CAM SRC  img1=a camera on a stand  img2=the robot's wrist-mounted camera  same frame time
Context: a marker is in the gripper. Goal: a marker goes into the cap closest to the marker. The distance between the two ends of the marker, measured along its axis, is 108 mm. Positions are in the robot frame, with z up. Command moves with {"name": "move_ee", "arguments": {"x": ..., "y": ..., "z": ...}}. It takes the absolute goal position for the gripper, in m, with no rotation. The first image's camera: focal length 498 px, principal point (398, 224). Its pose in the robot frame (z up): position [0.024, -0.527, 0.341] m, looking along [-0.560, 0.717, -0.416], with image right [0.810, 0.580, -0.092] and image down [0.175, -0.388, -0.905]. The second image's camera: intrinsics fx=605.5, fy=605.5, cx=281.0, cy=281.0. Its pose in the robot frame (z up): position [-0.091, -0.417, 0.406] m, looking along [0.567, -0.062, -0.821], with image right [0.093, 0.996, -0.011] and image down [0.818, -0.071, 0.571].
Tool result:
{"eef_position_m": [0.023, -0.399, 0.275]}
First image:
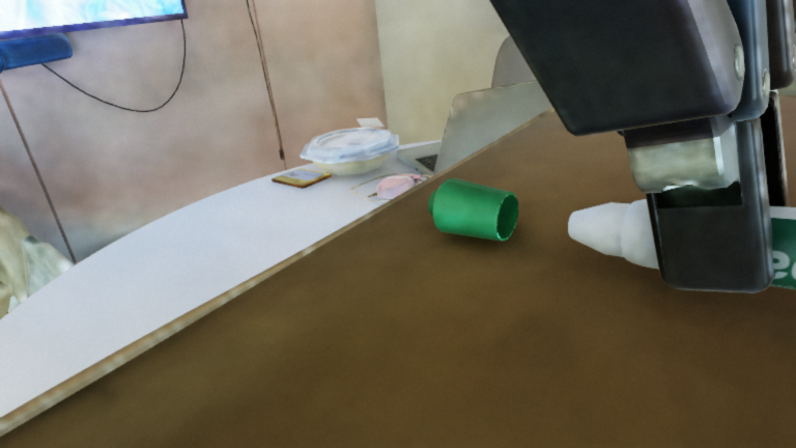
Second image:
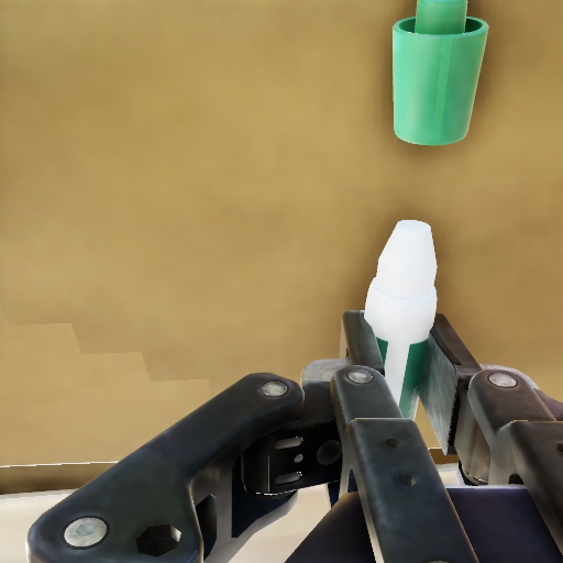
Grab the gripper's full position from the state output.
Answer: [0.023, -0.399, 0.275]
